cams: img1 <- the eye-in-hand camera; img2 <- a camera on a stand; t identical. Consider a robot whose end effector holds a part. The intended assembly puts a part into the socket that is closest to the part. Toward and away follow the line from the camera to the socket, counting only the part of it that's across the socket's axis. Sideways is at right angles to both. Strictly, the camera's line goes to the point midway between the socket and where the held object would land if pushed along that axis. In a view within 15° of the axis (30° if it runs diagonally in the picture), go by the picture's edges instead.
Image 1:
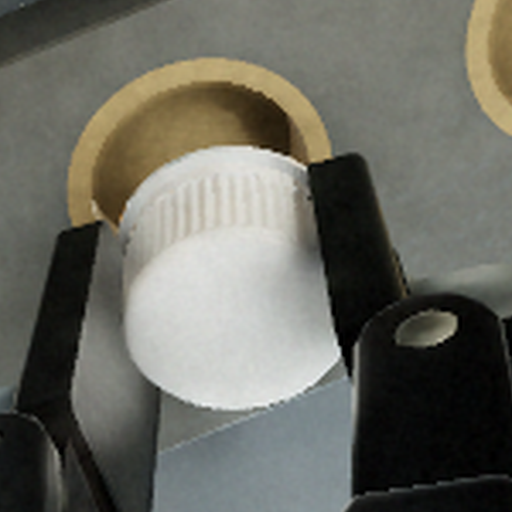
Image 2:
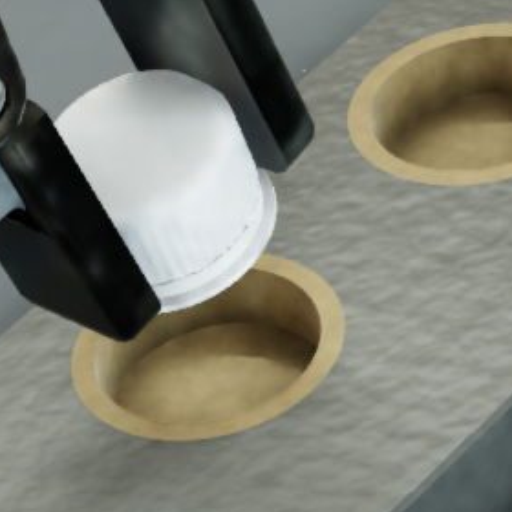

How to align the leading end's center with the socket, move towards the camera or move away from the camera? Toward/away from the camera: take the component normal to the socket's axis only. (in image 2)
Towards
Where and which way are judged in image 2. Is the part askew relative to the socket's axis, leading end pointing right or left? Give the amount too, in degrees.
Right, 7 degrees
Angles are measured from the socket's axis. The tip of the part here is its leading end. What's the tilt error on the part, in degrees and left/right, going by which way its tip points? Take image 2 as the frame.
7° right
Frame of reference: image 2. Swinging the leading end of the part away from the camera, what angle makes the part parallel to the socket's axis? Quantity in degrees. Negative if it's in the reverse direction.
-8
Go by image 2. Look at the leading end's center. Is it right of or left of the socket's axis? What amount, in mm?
Left, 1 mm
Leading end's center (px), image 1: [230, 242]
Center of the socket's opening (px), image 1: [202, 185]
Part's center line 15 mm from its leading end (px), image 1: [236, 320]
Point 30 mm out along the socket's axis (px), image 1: [253, 304]
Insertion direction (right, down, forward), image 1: [-0.19, -0.50, 0.85]
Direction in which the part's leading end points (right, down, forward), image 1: [-0.03, -0.59, 0.81]
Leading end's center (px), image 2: [172, 229]
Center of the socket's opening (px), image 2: [206, 343]
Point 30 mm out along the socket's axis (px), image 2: [159, 161]
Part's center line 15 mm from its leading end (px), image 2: [135, 151]
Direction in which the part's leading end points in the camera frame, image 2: [0.32, 0.57, 0.76]
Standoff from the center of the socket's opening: 18 mm
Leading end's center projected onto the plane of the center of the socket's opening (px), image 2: [200, 337]
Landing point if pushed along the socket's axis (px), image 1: [201, 175]
